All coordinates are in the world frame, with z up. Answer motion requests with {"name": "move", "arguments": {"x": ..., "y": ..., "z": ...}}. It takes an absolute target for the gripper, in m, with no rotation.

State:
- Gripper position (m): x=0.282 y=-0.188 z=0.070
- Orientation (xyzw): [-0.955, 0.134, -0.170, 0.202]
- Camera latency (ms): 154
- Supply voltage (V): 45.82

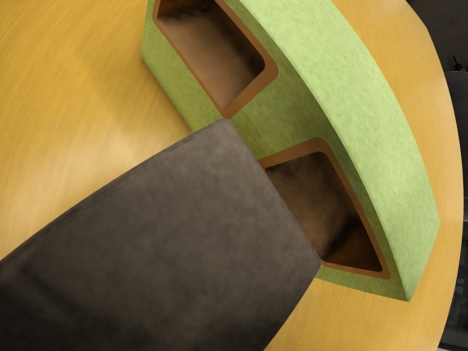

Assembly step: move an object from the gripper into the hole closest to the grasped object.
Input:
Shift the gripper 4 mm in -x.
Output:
{"name": "move", "arguments": {"x": 0.278, "y": -0.188, "z": 0.070}}
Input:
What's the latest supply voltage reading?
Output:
45.82 V
